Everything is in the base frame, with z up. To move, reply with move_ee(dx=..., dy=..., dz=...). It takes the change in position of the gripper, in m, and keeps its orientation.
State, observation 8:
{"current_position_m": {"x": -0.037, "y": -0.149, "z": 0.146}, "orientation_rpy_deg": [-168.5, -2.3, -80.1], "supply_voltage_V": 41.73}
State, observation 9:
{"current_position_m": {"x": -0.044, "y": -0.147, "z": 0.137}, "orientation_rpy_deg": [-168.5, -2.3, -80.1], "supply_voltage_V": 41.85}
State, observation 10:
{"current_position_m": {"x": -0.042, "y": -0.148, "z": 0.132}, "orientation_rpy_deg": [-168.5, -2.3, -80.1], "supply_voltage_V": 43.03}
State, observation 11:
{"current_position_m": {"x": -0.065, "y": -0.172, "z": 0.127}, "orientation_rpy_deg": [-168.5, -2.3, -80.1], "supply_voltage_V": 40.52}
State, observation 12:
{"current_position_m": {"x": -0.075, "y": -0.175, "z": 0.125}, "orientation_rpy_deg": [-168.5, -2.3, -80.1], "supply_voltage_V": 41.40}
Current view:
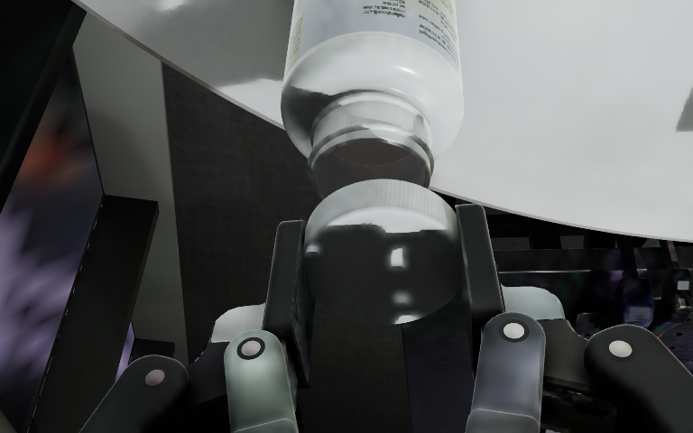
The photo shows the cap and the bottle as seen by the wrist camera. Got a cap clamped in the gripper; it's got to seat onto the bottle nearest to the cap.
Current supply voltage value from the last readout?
41.40 V
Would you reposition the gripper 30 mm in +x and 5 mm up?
move_ee(dx=0.030, dy=0.000, dz=0.005)
